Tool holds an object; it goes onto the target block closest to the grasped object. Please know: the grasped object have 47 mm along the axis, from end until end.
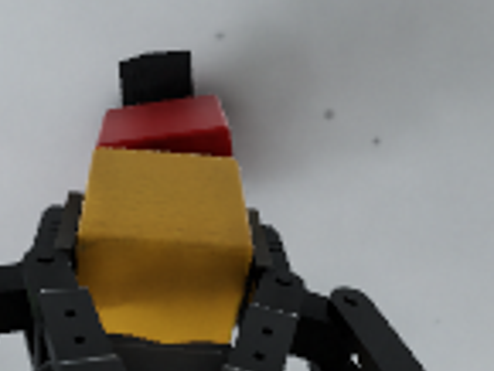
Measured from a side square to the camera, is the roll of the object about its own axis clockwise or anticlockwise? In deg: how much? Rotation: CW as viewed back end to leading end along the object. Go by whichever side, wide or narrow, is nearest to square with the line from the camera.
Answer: Clockwise, 4.3°

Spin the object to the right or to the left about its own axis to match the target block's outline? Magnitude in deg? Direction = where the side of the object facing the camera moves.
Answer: Left, 13.5°

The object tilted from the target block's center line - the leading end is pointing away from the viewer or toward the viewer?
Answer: Toward

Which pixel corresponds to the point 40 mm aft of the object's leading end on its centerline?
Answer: [158, 289]

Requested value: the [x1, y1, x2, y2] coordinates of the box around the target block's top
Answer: [93, 128, 242, 267]

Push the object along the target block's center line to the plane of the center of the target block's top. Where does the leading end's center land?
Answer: [160, 201]

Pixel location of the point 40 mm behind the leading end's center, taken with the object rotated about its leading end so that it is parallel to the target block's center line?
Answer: [160, 267]
